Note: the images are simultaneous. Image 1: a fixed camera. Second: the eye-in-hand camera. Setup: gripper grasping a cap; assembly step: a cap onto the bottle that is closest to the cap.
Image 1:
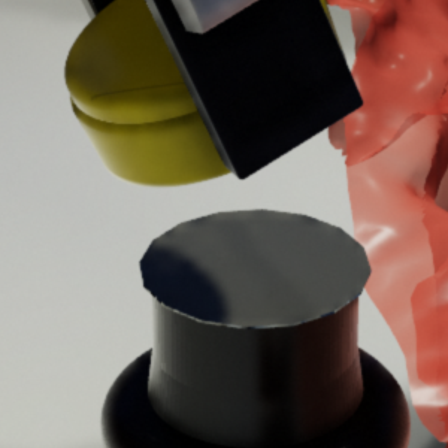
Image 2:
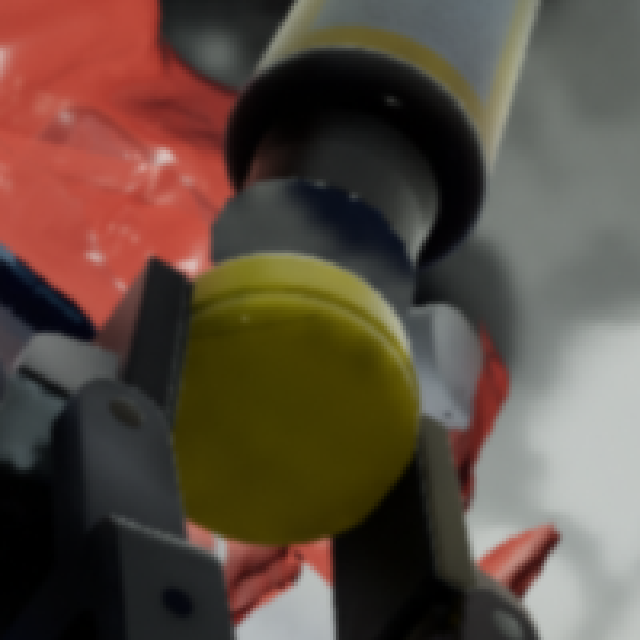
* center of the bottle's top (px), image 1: (255, 265)
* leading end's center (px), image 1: (222, 105)
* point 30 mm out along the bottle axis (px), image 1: (254, 92)
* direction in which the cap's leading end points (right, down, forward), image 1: [0.35, 0.76, 0.55]
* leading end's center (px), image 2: (277, 374)
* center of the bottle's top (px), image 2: (310, 267)
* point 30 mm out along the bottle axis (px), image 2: (255, 396)
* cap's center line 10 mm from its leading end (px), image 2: (275, 412)
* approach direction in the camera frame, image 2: [0.27, -0.57, 0.78]
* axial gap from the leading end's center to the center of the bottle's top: 28.8 mm
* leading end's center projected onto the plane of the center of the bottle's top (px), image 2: (328, 251)
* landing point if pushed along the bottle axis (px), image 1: (223, 272)
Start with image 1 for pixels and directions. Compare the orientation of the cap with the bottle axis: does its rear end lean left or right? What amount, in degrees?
left, 21°
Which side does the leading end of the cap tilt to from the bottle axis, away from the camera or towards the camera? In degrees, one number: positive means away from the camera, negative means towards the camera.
3
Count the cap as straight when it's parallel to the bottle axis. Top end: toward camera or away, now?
toward
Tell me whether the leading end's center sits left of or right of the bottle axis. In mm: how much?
left, 4.9 mm
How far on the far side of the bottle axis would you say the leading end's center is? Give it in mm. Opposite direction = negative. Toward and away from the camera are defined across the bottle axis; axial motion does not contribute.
-1.8
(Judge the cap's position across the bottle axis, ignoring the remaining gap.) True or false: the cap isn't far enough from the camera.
True
